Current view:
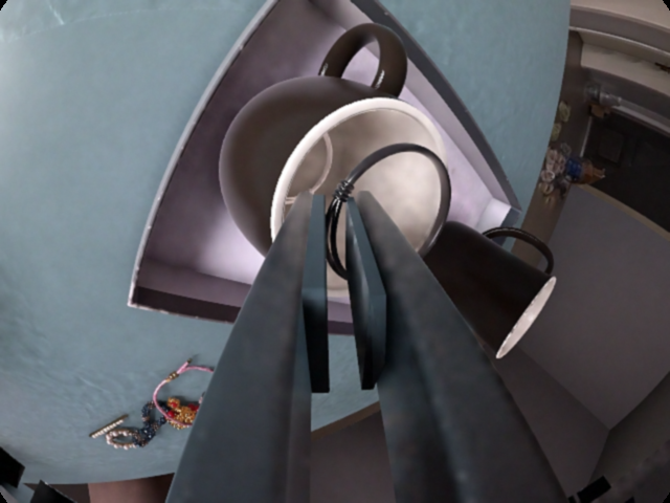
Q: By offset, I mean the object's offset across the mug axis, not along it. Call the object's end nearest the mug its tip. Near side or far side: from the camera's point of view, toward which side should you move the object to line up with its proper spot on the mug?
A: Far side
